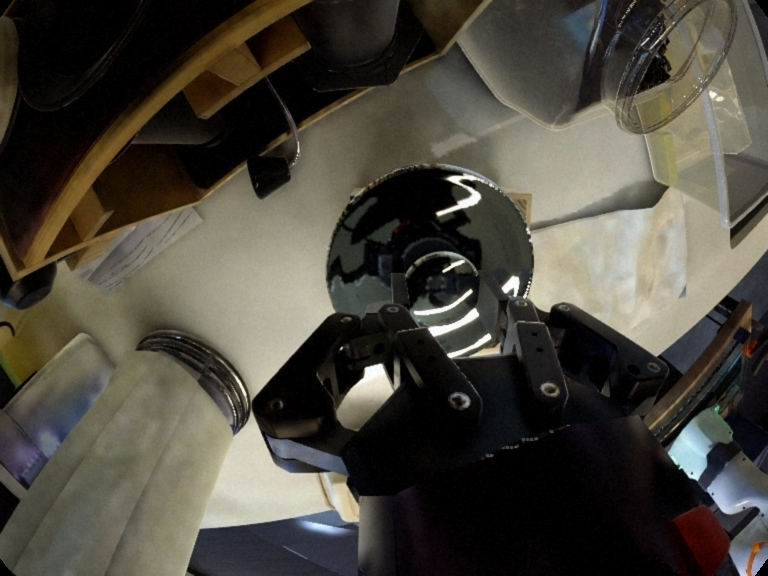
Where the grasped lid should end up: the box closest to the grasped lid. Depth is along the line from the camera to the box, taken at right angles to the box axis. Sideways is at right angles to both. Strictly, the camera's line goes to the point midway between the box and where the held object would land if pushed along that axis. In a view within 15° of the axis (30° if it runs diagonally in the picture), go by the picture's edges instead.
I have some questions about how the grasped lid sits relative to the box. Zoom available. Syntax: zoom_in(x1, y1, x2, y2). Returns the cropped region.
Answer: zoom_in(180, 0, 590, 410)
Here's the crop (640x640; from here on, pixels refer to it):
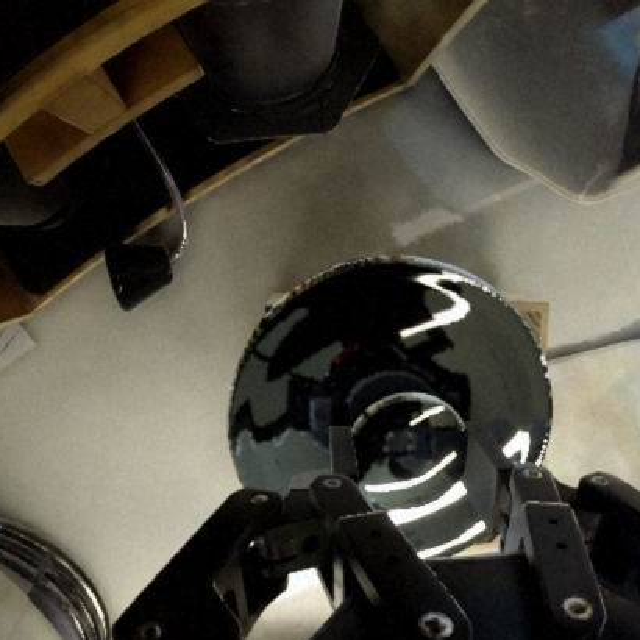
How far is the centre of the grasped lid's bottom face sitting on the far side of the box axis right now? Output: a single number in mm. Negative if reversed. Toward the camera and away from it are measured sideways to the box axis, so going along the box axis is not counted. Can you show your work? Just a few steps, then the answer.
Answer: Leading end at (391, 418), box at (413, 441)
Gap along the axis ≈ 25.2 mm
Pushed straight on, it lands at (381, 400)
Its miss has a component of 52.2 px to the near side
Scale that way ≈ 2.03 px/mm
Offset = 52.2 / 2.03 = 25.7 mm
So: -25.7
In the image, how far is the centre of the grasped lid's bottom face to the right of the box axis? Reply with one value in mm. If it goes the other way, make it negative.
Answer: -2.6
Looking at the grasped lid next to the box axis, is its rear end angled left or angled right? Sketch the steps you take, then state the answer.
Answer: Leading end at (391, 418)
30 mm back along its center line: (404, 444)
If it were straight, that would be at (407, 445)
The difference has a component of 2.4 px left
At about 2.88 px/mm, that's 2.4 / 2.88 = 0.8 mm
Its rear end leans asin(0.8 / 30) = 2° that way, so its leading end points right
So: Left
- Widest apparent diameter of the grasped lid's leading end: 311 px
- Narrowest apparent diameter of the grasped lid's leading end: 294 px
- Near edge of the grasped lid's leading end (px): (304, 280)
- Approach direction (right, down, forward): [-0.05, -0.38, 0.93]
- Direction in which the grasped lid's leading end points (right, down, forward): [-0.01, -0.36, 0.93]
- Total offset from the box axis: 25.9 mm
